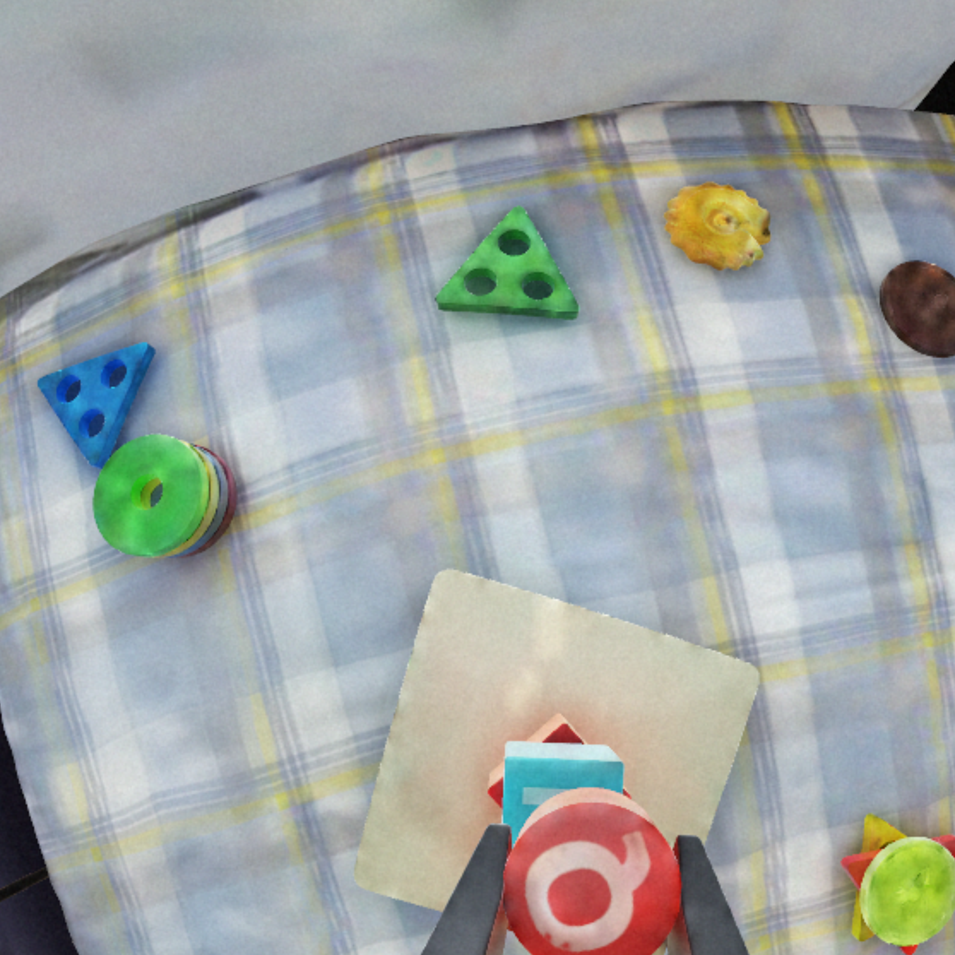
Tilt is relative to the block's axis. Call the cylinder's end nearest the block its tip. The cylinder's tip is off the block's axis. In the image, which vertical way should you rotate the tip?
Up
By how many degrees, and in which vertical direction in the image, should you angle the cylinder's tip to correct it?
5° up
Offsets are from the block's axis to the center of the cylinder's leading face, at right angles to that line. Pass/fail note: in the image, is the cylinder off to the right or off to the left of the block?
Off to the right
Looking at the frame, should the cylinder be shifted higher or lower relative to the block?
Higher
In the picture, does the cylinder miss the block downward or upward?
It misses downward in the picture.
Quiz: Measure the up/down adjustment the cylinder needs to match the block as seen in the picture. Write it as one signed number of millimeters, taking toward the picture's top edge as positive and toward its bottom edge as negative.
+2 mm
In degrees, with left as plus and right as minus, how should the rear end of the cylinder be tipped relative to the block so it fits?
-4°
